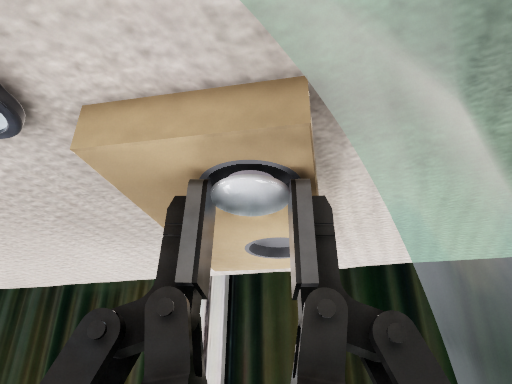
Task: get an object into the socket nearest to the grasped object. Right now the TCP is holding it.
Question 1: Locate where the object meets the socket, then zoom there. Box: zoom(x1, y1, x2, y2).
zoom(120, 60, 320, 260)
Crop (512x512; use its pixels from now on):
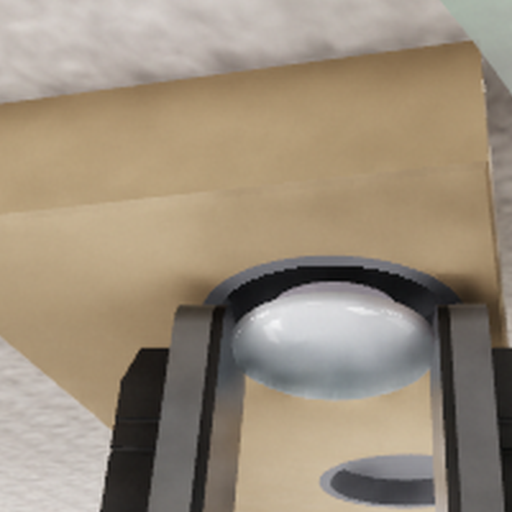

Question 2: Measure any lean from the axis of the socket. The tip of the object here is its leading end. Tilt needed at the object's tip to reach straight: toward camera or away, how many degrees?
Toward, 2°

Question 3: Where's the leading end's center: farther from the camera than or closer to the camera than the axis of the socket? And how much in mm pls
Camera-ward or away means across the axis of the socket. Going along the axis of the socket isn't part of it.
3.4 mm closer

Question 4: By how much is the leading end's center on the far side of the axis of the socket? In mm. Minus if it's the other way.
-3.4

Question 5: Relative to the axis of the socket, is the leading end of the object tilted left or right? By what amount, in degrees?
0°

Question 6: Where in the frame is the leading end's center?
(334, 316)

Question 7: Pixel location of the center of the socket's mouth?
(334, 325)

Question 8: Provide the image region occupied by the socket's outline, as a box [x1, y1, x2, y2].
[218, 265, 449, 372]

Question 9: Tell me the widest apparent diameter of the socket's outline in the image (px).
231

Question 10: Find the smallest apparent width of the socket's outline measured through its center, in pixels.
107

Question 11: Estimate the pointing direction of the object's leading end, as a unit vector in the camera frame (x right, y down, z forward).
[0.01, -0.88, 0.48]

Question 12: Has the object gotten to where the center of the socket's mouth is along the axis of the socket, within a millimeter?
yes

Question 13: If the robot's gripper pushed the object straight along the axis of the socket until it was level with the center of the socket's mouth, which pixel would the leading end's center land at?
(334, 314)
